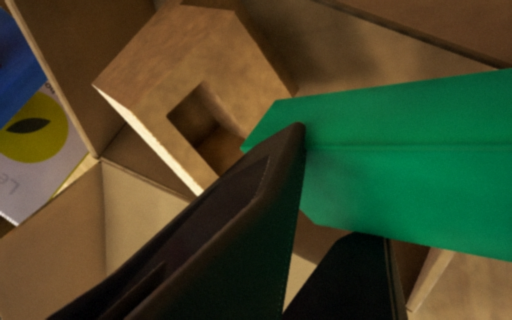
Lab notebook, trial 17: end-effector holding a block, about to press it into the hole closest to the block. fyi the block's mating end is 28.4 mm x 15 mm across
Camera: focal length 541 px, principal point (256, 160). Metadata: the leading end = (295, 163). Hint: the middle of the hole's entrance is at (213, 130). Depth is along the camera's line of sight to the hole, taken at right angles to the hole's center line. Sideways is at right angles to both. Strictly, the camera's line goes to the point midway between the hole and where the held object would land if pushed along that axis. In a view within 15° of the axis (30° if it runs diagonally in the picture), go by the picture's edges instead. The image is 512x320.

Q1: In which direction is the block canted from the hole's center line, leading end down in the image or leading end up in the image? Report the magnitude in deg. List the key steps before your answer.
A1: Leading end at (295, 163)
50 mm back along its center line: (485, 171)
If it were straight, that would be at (468, 254)
The difference has a component of 80.1 px up in the image
At about 6.39 px/mm, that's 80.1 / 6.39 = 12.5 mm
Its tail end leans asin(12.5 / 50) = 14° that way, so its leading end points down in the image
Final answer: down, 14 degrees
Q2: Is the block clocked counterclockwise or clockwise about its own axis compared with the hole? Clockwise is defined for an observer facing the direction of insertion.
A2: counterclockwise
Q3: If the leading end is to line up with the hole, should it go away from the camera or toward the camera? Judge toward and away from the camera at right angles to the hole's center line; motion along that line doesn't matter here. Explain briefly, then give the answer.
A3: Leading end at (295, 163), hole at (213, 130)
Gap along the axis ≈ 56.9 mm
Pushed straight in, it lands at (199, 113)
Its miss has a component of 20.7 px toward the camera
Scale that way ≈ 2.74 px/mm
Offset = 20.7 / 2.74 = 7.6 mm
Final answer: away
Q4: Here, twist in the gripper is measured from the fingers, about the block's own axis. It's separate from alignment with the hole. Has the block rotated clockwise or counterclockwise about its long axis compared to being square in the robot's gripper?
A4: counterclockwise
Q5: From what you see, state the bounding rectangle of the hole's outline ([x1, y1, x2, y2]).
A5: [165, 78, 256, 179]
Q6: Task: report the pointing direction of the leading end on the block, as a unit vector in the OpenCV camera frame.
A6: [-0.53, -0.02, 0.85]
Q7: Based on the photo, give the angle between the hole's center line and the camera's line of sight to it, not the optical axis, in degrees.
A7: 29 degrees
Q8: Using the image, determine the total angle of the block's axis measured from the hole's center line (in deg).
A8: 15 degrees
